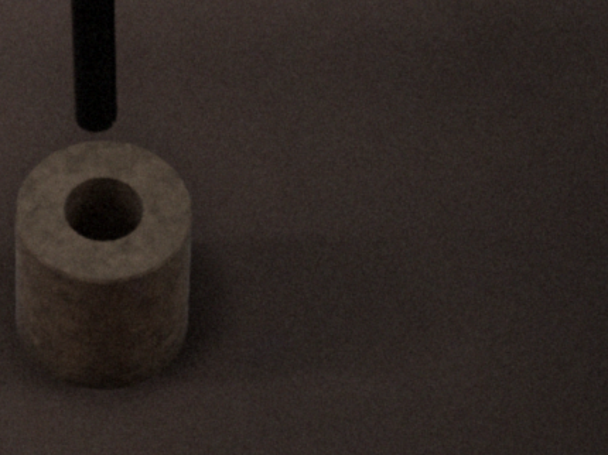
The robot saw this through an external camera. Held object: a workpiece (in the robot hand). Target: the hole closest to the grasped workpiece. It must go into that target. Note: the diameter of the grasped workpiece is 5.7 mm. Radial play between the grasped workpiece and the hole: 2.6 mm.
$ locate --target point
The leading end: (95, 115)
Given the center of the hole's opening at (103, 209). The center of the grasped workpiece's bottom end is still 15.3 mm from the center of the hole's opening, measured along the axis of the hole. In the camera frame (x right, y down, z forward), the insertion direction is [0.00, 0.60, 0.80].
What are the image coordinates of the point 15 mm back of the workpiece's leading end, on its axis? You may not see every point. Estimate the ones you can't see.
(93, 44)

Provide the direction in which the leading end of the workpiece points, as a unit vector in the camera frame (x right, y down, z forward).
[0.03, 0.62, 0.78]

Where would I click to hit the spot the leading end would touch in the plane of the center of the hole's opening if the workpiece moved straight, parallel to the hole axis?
(94, 183)

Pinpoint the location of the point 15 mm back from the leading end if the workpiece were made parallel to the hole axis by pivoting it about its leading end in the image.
(96, 46)

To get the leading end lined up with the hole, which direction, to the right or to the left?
right

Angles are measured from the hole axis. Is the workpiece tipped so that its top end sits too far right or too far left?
left

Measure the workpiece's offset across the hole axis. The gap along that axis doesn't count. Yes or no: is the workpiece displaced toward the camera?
No

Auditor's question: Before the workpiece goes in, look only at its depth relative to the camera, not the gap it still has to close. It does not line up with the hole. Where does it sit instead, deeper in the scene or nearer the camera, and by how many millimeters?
Deeper in the scene, 4.4 mm

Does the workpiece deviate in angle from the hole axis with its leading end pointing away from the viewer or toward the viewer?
toward

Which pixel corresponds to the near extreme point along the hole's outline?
(103, 241)
